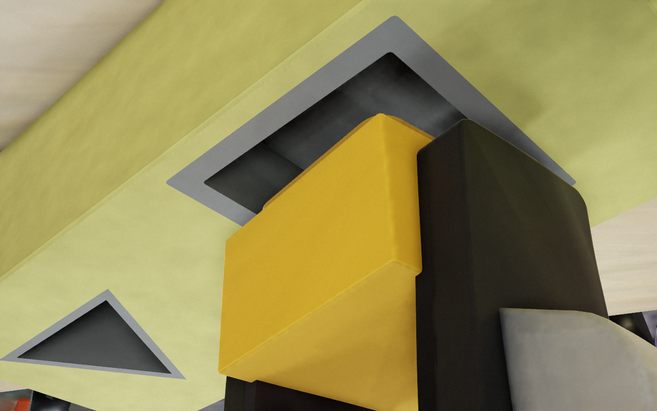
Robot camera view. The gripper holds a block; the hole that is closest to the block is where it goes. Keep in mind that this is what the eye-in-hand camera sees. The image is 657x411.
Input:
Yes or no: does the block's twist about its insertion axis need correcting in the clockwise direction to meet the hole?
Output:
Yes
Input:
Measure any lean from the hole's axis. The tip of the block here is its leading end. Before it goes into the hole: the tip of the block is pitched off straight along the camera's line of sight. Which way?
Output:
Toward the lens
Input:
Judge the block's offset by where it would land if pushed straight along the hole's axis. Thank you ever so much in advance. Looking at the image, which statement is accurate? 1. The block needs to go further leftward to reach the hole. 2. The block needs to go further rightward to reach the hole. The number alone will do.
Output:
1
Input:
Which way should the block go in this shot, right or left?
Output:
It should go left.
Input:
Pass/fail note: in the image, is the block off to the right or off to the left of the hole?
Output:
Off to the right
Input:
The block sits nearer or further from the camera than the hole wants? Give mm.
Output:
Further, 2 mm.
